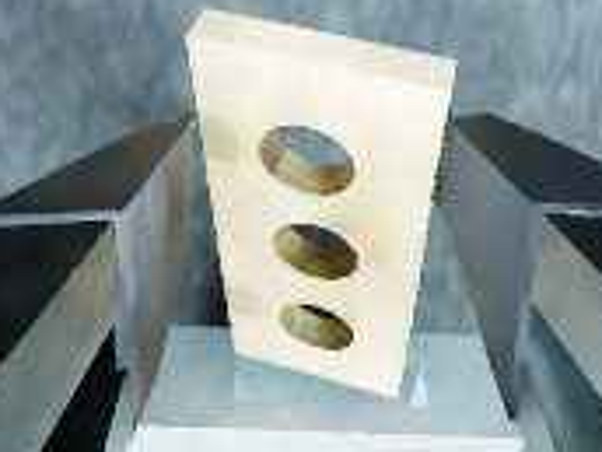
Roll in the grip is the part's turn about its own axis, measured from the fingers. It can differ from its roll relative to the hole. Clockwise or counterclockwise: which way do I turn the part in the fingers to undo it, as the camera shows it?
counterclockwise

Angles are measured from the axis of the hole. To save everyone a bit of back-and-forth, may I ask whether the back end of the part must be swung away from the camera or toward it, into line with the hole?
Toward

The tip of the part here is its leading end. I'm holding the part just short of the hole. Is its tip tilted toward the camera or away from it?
Toward the camera.

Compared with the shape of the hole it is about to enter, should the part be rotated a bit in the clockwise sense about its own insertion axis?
No

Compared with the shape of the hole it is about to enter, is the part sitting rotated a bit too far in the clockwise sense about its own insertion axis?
Yes

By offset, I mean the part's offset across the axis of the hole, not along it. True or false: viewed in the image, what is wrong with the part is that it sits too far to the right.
False

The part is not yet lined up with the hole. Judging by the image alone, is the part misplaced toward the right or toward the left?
Toward the left

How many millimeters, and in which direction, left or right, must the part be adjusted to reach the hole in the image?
2 mm, right
